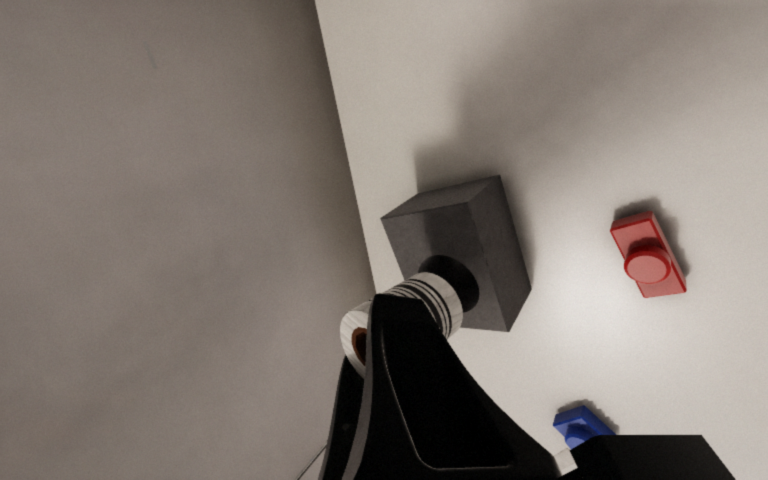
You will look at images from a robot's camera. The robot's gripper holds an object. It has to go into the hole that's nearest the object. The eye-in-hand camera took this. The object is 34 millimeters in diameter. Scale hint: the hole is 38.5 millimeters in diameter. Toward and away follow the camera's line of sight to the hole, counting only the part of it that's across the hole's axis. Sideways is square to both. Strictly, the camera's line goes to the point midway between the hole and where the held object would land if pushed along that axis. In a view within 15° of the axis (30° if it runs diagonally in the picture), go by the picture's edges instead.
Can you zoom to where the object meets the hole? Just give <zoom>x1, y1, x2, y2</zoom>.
<zoom>360, 180, 540, 360</zoom>
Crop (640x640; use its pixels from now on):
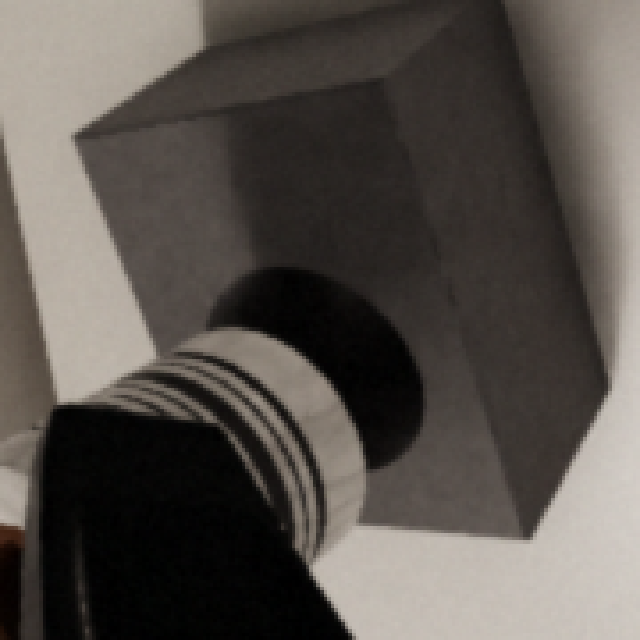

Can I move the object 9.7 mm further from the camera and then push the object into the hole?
Not yet. Tilt the object's rear end 10 degrees to the right and 5 degrees further from the camera, pivoting on its leading end. Then make that move, and guide it straight in.

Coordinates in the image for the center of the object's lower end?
(257, 443)

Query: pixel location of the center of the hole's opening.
(309, 372)

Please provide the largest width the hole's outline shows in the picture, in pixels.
245 px

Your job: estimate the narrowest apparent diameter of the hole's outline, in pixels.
172 px

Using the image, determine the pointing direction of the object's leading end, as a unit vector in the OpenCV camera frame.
[0.67, -0.26, 0.70]

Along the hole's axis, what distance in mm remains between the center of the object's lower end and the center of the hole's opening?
27.7 mm

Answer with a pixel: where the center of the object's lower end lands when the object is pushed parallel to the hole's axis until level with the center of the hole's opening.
(343, 342)
